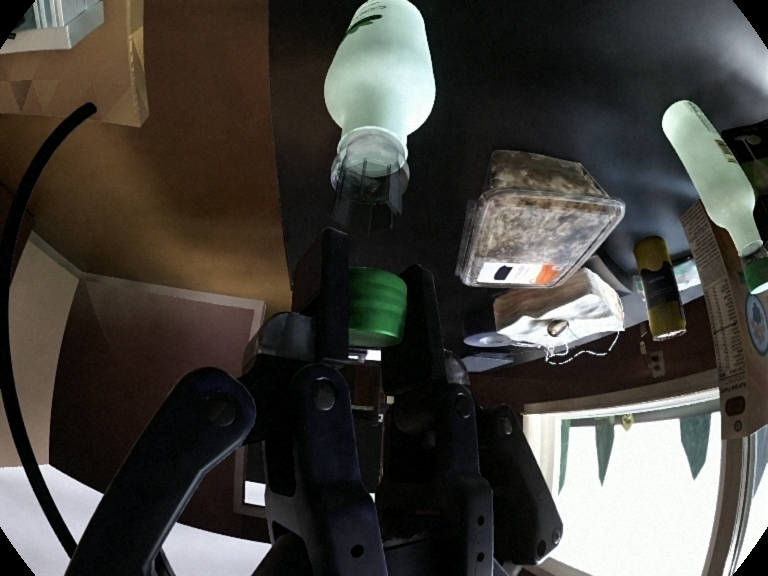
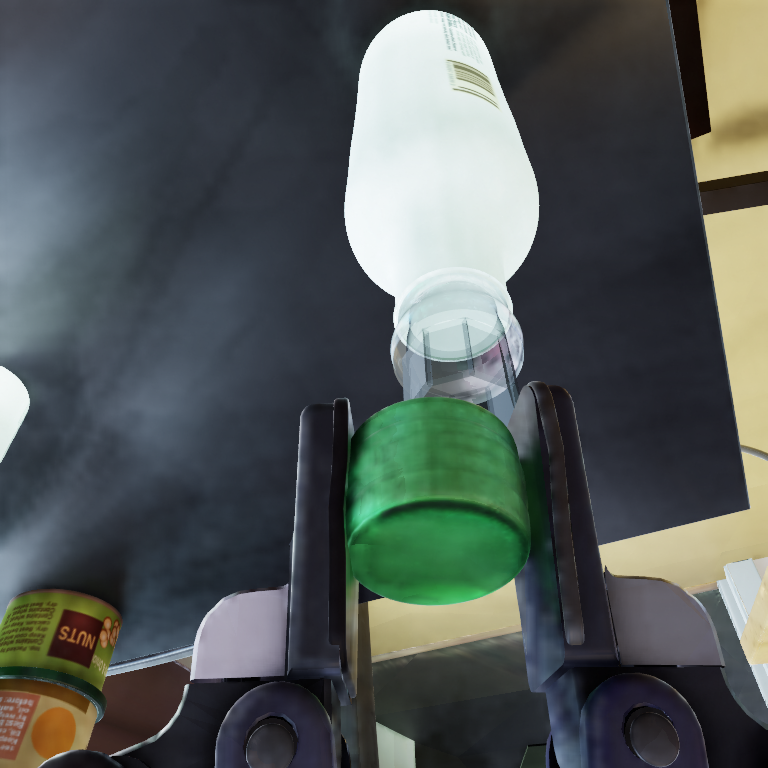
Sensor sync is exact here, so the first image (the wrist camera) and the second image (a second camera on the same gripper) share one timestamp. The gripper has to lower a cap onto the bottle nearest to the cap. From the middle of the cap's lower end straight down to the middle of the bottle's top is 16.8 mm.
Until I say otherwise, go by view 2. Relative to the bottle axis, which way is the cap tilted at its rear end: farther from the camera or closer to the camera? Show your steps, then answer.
If it were straight, the cap would be seen about 50° from end-on
It's seen about 47° from end-on
Its rear end leans 50 - 47 = 3° closer to the camera, so its leading end points farther from the camera
Final answer: Closer

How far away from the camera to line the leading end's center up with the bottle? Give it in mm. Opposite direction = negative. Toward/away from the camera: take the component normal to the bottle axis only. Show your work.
View 2: leading end at (430, 456), bottle at (464, 414)
View 1: leading end at (365, 283), bottle at (365, 215)
Let g be the gap along the axis, d the offset away from view 2's camera, and s the offset to the right in view 2
s ≈ -6.2 mm
In view 2 it looks 5.6 mm out along the axis: 0.73 g + 0.69 d + 0.02 s = 5.6
In view 1 it looks 20.2 mm out along the axis: 0.81 g - 0.53 d - 0.23 s = 20.2
Solving: g = 16.9 mm, d = -9.6 mm
Final answer: 9.6
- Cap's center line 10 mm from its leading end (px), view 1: (361, 314)
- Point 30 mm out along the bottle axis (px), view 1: (356, 312)
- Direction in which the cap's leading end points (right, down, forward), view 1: [0.08, -0.93, 0.35]
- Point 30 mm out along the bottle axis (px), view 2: (483, 566)
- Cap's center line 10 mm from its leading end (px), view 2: (433, 510)
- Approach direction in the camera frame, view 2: [0.00, -0.69, 0.72]
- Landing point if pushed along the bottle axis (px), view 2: (424, 379)
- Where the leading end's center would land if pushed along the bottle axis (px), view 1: (369, 236)

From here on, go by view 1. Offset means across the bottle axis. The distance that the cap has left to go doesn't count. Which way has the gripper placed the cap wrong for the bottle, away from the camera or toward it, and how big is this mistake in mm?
Away from the camera, 11.2 mm.

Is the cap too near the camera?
No
